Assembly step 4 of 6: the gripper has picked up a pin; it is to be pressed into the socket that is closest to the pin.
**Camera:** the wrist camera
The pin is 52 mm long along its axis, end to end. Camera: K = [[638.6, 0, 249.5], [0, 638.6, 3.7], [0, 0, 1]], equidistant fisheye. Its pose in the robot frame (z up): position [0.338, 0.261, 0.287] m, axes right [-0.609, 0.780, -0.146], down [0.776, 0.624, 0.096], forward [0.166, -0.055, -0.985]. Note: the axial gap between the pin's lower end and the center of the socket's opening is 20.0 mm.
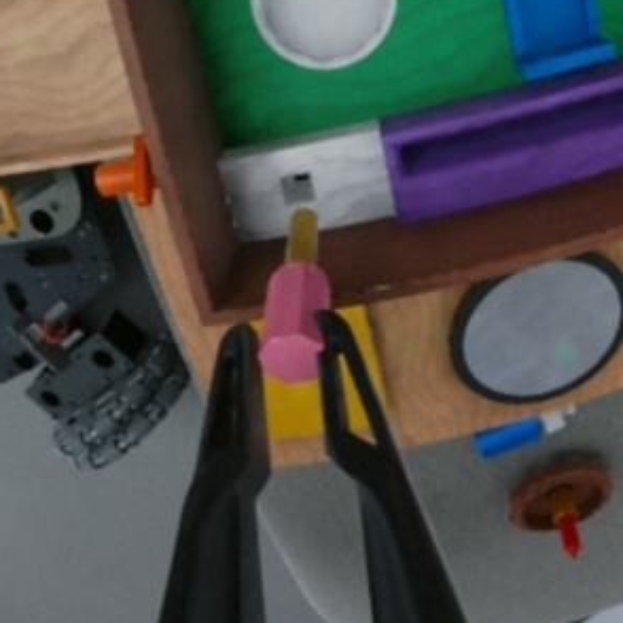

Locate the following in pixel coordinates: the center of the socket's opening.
[299, 189]

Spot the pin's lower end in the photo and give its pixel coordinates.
[304, 213]

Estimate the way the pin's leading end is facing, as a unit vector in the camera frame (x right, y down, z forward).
[0.11, -0.19, 0.98]

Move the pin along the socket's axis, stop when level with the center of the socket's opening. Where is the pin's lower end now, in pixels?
[309, 182]

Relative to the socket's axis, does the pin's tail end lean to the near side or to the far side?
Far side

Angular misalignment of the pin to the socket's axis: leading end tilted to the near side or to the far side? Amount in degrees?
Near side, 5 degrees

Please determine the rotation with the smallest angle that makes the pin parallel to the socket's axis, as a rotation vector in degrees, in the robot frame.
[5, -3, 0]

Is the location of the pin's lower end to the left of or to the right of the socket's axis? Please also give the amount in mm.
Right, 2 mm

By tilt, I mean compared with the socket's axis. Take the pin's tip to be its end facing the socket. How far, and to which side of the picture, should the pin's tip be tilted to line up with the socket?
3° to the right

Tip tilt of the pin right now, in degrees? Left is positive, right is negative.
+3°

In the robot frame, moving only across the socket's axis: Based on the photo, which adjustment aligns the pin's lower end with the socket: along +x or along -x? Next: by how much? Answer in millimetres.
+x, 3 mm

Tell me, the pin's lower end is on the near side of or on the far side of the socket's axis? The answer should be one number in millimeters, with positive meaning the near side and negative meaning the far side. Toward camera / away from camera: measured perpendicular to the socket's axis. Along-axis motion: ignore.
2

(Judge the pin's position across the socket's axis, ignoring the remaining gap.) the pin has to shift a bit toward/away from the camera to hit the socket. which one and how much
away, 2 mm

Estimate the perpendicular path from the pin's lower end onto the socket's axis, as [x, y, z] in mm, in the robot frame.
[3.3, -0.8, 0.0]
